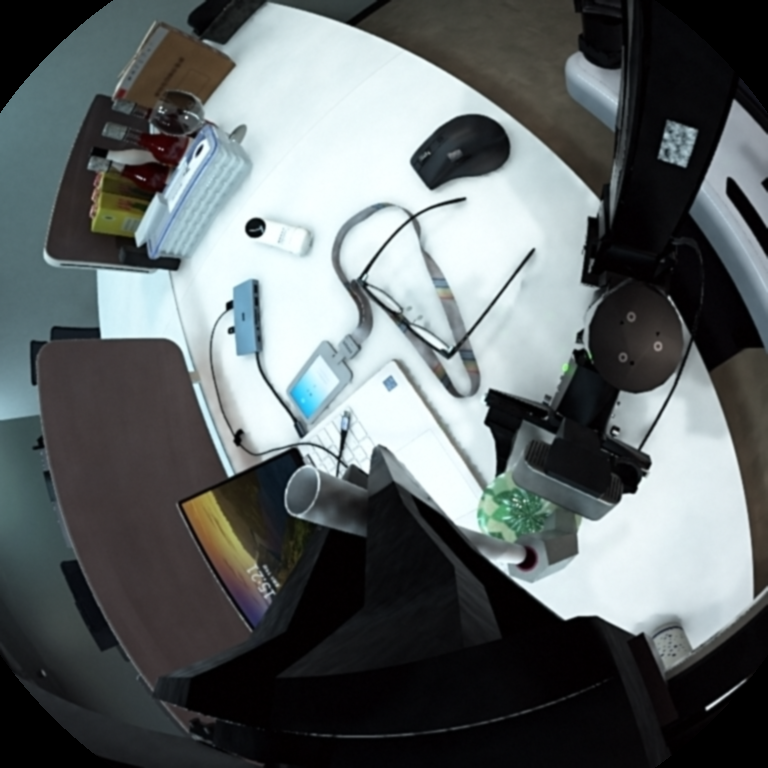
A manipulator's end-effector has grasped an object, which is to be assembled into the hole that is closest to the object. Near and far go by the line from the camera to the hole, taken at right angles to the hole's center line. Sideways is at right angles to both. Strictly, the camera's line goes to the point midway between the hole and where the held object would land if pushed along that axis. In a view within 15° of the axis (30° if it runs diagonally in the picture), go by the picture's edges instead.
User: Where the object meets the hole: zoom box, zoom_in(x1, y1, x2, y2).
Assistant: zoom_in(450, 500, 550, 600)
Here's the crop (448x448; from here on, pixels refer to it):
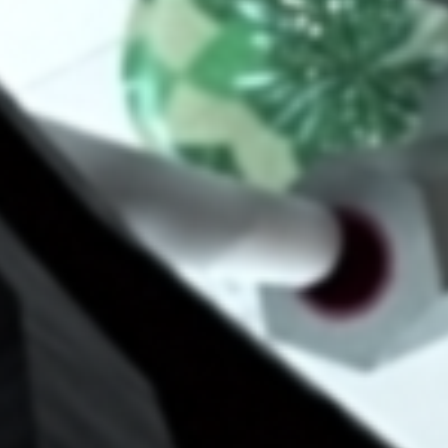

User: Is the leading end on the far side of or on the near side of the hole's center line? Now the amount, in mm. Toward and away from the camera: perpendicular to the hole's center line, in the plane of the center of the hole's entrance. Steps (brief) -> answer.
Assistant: Leading end at [300, 243], hole at [341, 263]
Gap along the axis ≈ 3.9 mm
Pushed straight in, it lands at [313, 239]
Its miss has a component of 22.4 px to the far side
Scale that way ≈ 6.73 px/mm
Offset = 22.4 / 6.73 = 3.3 mm
Final answer: far side, 3.3 mm

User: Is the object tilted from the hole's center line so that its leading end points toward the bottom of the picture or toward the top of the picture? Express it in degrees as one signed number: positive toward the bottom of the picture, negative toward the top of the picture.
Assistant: 6

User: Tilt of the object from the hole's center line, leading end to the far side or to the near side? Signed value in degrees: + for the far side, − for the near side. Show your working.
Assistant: Leading end at [300, 243]
50 mm back along its center line: [166, 214]
If it were straight, that would be at [74, 287]
The difference has a component of 93.7 px to the near side
At about 8.04 px/mm, that's 93.7 / 8.04 = 11.7 mm
Its rear end leans asin(11.7 / 50) = 14° that way, so its leading end points to the far side
Final answer: 14

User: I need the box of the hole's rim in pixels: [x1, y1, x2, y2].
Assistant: [298, 216, 385, 311]

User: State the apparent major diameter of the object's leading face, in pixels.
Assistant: 87 px

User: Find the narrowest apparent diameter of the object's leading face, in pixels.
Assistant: 78 px

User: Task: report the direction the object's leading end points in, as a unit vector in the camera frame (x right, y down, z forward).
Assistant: [0.61, 0.50, 0.62]

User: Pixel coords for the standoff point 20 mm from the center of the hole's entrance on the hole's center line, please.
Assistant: [267, 283]

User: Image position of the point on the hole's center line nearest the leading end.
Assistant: [327, 267]

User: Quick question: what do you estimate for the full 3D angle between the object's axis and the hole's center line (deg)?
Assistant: 15°
